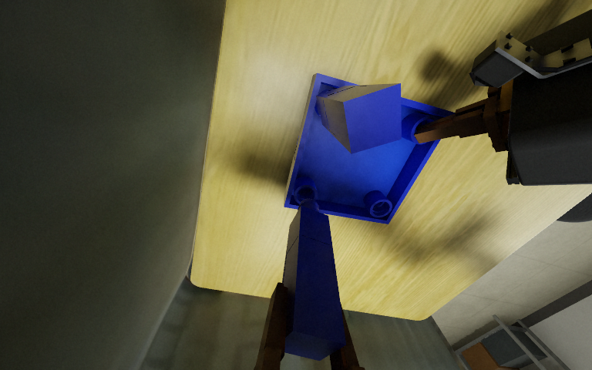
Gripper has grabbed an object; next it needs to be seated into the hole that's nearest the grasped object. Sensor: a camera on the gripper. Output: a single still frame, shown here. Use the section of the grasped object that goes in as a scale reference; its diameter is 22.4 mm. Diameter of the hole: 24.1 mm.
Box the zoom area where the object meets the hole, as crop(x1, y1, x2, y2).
crop(270, 160, 390, 280)
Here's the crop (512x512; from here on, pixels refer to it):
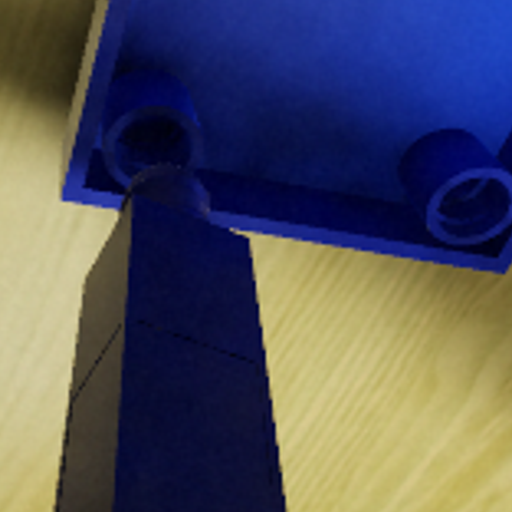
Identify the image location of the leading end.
(165, 194)
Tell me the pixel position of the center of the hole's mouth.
(153, 150)
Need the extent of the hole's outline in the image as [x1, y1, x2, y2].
[113, 115, 192, 183]
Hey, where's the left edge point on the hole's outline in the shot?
(114, 157)
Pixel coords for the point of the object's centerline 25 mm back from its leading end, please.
(164, 259)
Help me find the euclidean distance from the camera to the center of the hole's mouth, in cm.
23.5 cm
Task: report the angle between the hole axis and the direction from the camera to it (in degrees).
32.5
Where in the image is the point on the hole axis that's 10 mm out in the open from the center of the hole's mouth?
(156, 168)
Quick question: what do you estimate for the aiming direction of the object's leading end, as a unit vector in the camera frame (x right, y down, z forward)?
[0.06, -0.52, 0.85]
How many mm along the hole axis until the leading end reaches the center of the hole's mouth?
34.8 mm
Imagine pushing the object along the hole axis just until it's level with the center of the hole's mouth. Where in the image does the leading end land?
(152, 127)
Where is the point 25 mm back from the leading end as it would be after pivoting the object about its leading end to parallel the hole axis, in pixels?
(176, 256)
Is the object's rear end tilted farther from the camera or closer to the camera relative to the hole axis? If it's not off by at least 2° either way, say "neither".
neither
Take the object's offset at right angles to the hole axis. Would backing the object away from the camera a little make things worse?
No
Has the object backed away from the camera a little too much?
No
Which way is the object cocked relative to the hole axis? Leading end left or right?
Right
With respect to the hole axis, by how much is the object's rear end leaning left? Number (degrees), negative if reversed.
+6.7
